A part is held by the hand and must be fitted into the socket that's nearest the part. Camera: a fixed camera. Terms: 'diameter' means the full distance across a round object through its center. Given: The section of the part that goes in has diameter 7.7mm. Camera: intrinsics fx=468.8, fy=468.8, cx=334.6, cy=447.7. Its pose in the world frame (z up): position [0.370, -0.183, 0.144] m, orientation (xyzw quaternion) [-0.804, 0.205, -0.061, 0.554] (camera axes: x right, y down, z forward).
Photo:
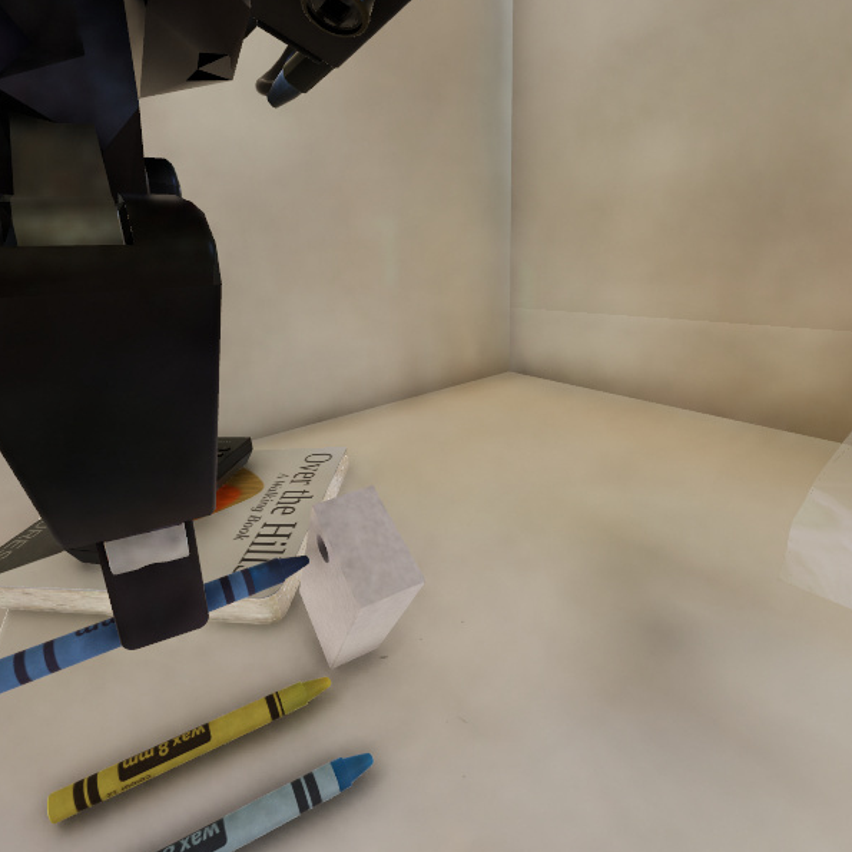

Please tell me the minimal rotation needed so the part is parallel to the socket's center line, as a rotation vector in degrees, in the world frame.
[0, 0, -1]

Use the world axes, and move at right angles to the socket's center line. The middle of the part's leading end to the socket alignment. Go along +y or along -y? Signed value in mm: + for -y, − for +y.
4

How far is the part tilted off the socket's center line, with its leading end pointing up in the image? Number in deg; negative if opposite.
1

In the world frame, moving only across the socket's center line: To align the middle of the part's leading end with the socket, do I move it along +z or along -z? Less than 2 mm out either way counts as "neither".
+z

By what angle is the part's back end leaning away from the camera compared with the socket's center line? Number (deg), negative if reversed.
-1

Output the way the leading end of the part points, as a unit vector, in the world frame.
[1.00, 0.02, 0.00]

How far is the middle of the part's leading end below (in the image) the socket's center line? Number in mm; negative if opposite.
1

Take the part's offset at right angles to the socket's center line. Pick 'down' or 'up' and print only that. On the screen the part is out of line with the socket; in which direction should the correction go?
up

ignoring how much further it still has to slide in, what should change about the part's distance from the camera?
make it closer

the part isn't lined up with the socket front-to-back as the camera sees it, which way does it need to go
forward, toward the camera
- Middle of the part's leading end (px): (308, 558)
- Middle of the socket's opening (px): (322, 548)
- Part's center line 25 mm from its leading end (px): (228, 589)
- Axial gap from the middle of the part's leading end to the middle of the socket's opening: 4 mm
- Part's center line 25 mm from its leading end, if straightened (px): (228, 588)
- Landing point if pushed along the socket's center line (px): (320, 554)
